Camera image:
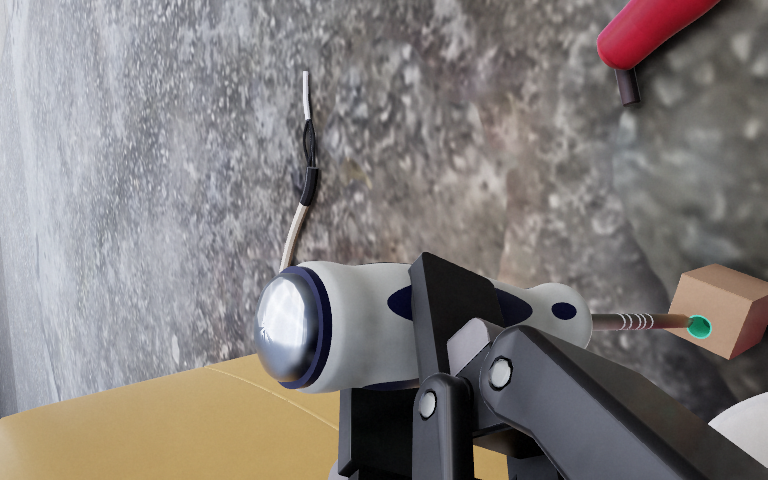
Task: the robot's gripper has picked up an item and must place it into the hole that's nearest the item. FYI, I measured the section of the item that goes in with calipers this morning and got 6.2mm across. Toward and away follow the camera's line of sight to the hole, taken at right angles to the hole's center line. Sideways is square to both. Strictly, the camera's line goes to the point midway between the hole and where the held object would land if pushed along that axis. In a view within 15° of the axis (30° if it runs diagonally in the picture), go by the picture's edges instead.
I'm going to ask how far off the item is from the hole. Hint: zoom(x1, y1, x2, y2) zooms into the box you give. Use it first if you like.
zoom(650, 260, 750, 360)
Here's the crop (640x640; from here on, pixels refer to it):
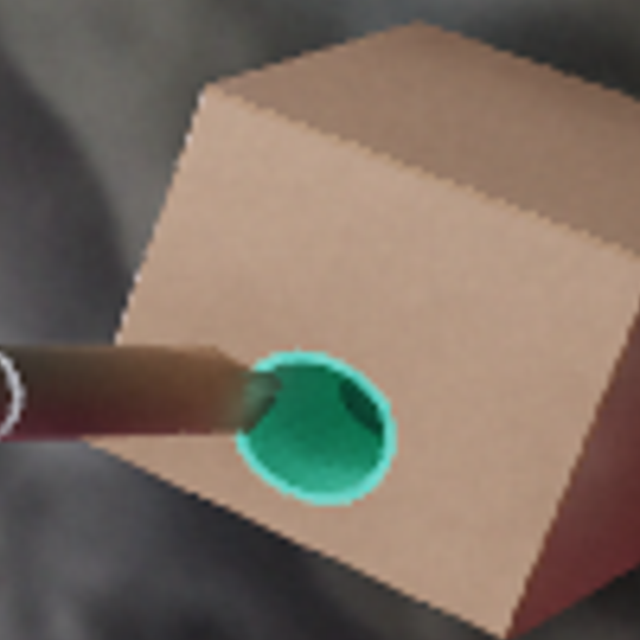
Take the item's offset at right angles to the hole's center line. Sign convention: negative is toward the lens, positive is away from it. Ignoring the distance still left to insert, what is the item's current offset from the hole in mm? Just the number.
-3.5
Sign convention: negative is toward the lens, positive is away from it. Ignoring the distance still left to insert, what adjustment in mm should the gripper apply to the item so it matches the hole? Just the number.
3.5
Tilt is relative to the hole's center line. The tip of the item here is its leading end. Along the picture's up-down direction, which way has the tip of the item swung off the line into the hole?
Downward
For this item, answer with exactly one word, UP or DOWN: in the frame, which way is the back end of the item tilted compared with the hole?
UP
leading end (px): (273, 388)
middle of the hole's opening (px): (312, 427)
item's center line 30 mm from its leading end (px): (76, 391)
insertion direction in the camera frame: [0.77, -0.09, 0.63]
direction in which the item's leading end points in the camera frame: [0.78, 0.08, 0.62]
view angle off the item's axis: 22°
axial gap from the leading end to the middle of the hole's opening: 9.4 mm
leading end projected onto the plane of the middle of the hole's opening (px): (328, 364)
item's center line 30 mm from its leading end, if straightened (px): (81, 472)
